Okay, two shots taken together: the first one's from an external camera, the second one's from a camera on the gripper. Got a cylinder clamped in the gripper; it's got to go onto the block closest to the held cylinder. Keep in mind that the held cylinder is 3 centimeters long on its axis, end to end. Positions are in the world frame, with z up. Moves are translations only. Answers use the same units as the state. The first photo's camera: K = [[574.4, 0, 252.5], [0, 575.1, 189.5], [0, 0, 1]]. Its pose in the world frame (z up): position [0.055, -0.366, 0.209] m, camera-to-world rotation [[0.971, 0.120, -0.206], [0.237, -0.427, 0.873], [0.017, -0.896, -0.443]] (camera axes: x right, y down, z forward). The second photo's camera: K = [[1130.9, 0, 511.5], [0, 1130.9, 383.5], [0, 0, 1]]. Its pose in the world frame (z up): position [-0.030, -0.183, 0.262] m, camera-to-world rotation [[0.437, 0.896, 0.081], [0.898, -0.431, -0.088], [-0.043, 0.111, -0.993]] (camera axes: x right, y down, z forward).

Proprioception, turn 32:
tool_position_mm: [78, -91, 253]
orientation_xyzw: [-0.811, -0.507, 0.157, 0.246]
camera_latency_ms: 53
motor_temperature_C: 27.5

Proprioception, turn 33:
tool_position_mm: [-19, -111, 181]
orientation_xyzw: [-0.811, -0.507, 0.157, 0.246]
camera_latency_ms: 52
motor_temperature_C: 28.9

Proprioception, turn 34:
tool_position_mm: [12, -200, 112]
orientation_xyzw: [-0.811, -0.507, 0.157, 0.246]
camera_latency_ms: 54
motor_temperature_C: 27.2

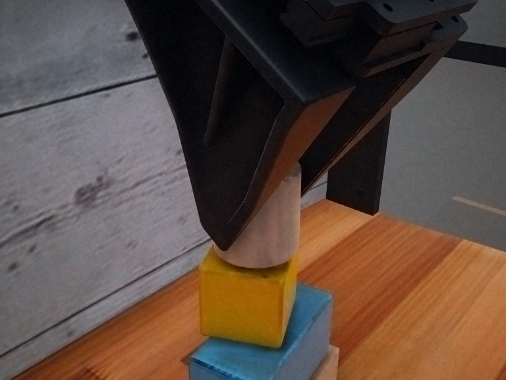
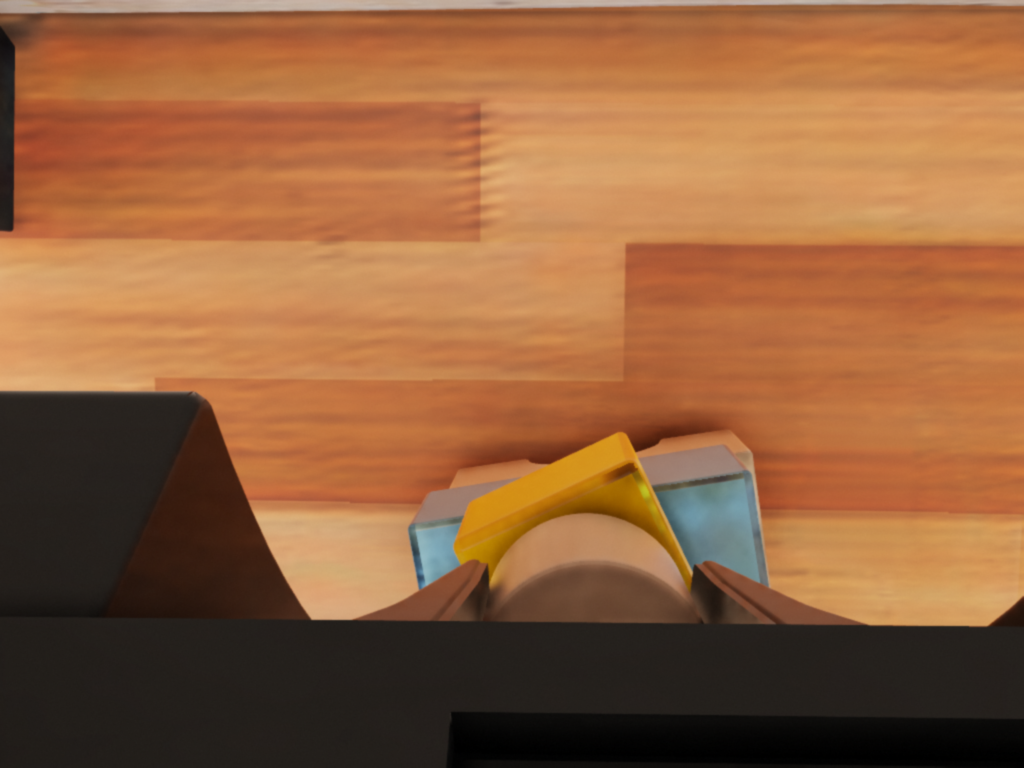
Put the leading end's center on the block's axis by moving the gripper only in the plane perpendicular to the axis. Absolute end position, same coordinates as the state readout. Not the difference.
[10, -199, 112]
